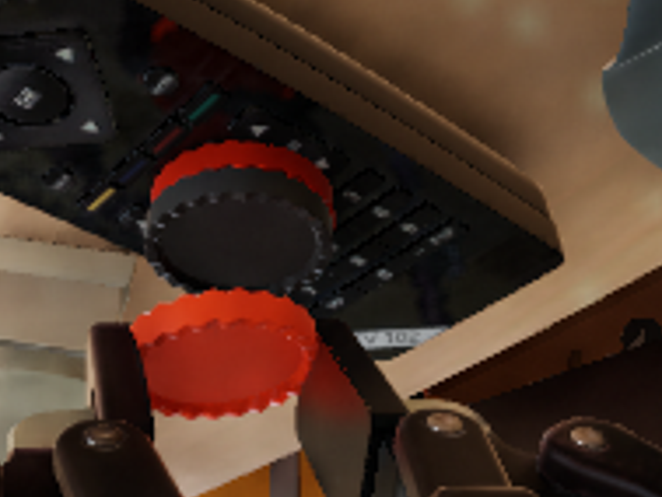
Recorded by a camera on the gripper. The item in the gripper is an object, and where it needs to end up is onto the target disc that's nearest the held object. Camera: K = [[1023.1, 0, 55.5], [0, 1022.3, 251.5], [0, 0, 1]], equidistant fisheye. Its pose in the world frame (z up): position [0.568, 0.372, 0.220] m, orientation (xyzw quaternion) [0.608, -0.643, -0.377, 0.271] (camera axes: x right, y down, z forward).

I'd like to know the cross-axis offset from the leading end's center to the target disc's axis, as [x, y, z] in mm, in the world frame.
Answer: [0.6, -3.2, 0.0]

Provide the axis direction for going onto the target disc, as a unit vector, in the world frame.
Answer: [0.00, 0.00, -1.00]

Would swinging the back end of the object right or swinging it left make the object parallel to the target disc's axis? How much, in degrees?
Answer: 7 degrees left

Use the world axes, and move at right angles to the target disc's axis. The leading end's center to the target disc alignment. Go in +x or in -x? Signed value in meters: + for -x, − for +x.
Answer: -0.001

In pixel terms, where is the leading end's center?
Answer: (217, 342)

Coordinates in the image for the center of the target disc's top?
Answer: (238, 253)

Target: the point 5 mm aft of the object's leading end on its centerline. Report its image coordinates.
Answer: (220, 368)

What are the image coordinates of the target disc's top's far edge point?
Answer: (236, 304)

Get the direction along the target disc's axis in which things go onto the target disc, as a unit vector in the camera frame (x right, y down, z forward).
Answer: [0.11, -0.82, 0.57]

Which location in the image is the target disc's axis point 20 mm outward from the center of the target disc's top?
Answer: (236, 353)

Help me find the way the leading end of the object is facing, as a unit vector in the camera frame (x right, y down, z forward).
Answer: [-0.02, -0.81, 0.58]

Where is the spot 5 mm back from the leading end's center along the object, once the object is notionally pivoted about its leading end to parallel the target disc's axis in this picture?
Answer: (216, 368)

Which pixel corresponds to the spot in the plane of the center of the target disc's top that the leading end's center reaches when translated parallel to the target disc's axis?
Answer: (219, 255)

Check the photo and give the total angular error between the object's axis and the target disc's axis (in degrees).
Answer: 7
